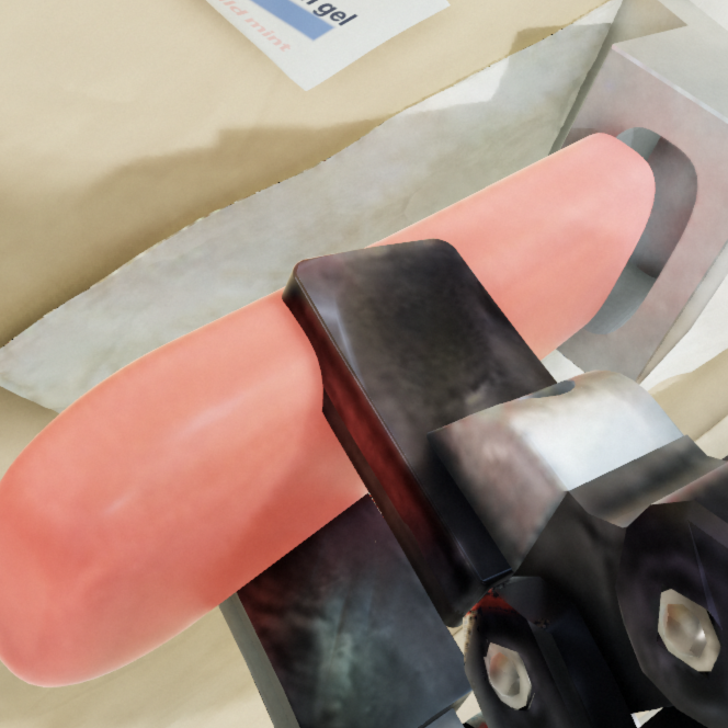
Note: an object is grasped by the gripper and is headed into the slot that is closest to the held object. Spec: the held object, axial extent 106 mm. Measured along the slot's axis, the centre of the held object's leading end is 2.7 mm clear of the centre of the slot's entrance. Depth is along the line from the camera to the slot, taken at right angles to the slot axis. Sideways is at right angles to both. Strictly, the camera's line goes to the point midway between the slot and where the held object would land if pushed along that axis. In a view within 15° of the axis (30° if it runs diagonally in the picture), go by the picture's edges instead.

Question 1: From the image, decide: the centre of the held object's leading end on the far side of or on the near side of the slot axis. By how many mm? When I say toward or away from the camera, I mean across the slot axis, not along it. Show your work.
Leading end at [583, 237], slot at [618, 236]
Gap along the axis ≈ 2.7 mm
Pushed straight in, it lands at [590, 233]
Its miss has a component of 21.7 px to the far side
Scale that way ≈ 4.52 px/mm
Offset = 21.7 / 4.52 = 4.8 mm
Answer: Far side, 4.8 mm
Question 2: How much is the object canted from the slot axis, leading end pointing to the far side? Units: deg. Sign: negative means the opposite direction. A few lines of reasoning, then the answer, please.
If it were straight, the object would be seen about 33° from end-on
It's seen about 33° from end-on
Its back end leans 33 - 33 = 0°
Answer: 0
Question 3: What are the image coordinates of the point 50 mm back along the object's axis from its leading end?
[420, 343]
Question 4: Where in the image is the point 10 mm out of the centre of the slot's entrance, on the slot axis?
[595, 253]
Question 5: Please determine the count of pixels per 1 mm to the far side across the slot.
4.6
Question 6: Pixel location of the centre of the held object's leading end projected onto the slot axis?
[612, 241]
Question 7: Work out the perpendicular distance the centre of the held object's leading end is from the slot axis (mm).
5.9 mm
